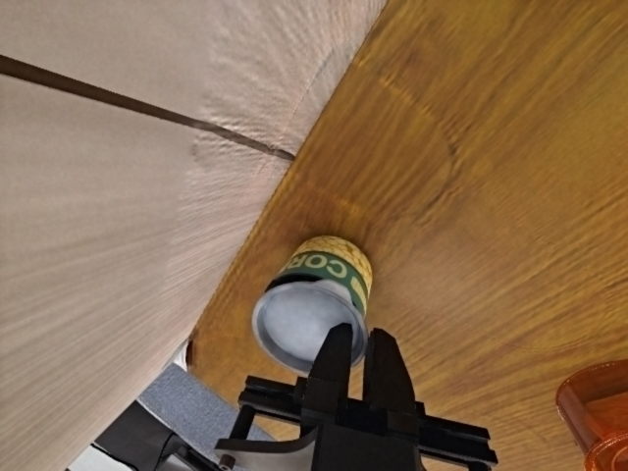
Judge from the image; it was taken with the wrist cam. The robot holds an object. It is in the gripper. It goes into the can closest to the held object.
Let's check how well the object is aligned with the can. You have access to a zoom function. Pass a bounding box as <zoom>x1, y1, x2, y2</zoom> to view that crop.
<zoom>230, 220, 410, 400</zoom>
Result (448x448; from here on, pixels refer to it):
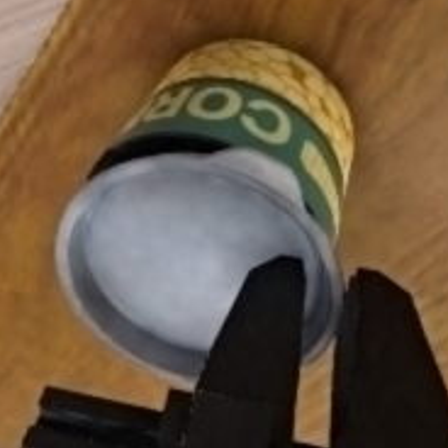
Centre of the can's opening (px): (198, 243)
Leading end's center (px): (201, 257)
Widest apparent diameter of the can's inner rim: 254 px
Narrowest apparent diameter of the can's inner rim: 182 px
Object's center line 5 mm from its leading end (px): (196, 273)
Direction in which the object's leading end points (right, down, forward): [0.20, -0.39, 0.90]
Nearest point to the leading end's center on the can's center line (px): (189, 261)
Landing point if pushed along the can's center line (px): (209, 239)
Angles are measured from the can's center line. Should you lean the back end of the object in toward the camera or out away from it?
away
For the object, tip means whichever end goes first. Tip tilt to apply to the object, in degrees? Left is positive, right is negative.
-5°
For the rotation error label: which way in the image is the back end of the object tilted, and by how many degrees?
Right, 5°
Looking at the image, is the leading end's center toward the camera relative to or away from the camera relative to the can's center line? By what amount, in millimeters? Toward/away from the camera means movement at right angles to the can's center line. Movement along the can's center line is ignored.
Toward, 2.9 mm
